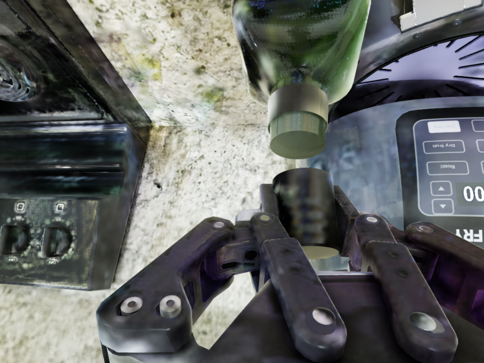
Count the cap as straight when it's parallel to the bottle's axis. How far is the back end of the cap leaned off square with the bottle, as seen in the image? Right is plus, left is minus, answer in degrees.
4°
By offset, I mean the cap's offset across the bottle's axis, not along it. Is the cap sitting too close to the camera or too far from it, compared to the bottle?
Too far
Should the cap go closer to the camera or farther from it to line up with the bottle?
Closer
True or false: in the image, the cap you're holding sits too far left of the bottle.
False
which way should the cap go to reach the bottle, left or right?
left
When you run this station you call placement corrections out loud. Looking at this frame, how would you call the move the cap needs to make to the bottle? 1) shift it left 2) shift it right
1
